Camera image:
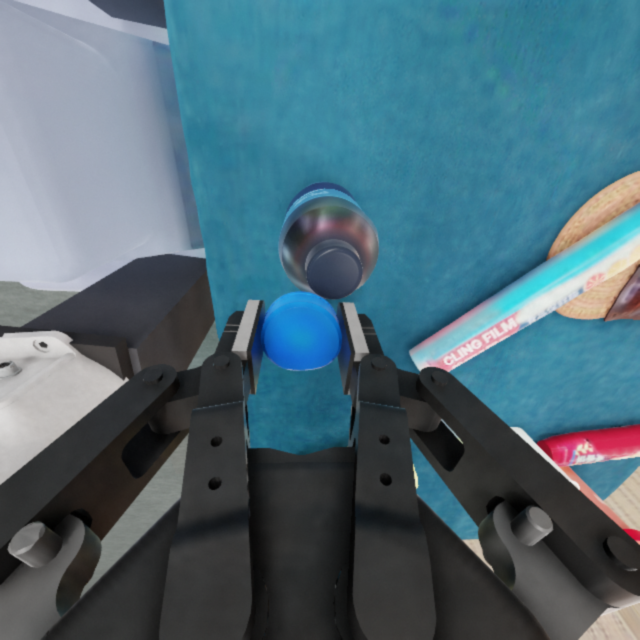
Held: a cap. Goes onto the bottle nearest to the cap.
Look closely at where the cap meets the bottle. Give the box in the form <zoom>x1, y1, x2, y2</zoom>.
<zoom>220, 210, 400, 390</zoom>
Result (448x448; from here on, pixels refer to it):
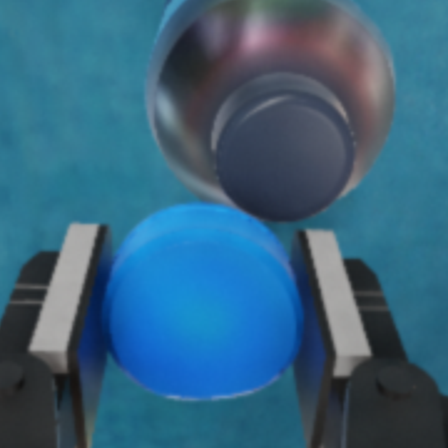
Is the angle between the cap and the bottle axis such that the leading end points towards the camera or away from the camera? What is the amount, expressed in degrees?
away, 8 degrees
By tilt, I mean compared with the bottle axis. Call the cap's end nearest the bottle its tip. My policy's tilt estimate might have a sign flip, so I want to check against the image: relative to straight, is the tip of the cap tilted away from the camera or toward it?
The tip is tilted away from the camera.
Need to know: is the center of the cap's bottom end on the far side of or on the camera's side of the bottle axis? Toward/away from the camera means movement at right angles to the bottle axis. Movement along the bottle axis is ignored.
far side
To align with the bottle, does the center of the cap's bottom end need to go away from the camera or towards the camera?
towards
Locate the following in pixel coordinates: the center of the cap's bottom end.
(202, 291)
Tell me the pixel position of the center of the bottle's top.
(286, 163)
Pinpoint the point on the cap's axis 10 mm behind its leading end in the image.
(202, 314)
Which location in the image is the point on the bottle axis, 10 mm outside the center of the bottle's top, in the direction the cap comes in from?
(291, 183)
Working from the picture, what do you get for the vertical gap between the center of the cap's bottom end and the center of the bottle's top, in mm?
17.5 mm
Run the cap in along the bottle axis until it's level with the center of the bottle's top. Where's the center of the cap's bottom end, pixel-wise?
(203, 246)
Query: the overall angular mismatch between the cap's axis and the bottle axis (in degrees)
8 degrees
